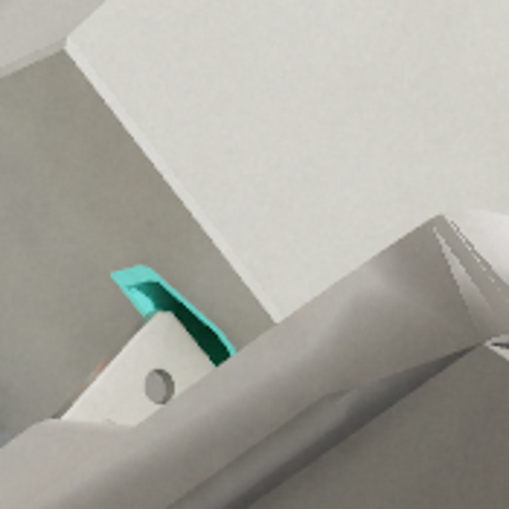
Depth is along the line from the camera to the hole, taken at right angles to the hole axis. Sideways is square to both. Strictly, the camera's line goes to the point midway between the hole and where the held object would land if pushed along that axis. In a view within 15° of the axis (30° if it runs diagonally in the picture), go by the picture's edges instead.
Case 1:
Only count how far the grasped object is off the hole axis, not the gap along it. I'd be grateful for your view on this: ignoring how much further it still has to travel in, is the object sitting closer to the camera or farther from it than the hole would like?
closer
